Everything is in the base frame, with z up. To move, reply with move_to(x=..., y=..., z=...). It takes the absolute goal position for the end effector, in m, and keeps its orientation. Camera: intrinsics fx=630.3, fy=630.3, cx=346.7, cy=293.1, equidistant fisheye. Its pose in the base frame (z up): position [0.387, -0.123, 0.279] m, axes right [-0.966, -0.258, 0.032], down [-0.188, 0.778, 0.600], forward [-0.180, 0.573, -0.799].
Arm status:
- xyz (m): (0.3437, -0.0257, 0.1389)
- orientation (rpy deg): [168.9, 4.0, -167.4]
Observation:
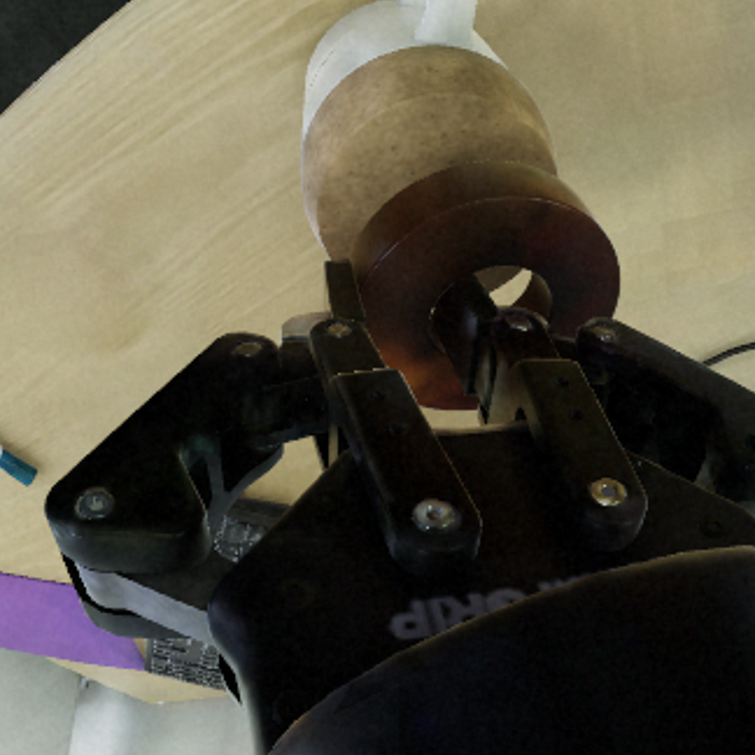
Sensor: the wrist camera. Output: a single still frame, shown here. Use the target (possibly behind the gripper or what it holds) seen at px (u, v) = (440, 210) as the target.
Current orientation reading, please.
[168.9, 4.0, -167.4]
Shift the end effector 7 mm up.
move_to(x=0.3437, y=-0.0257, z=0.1459)
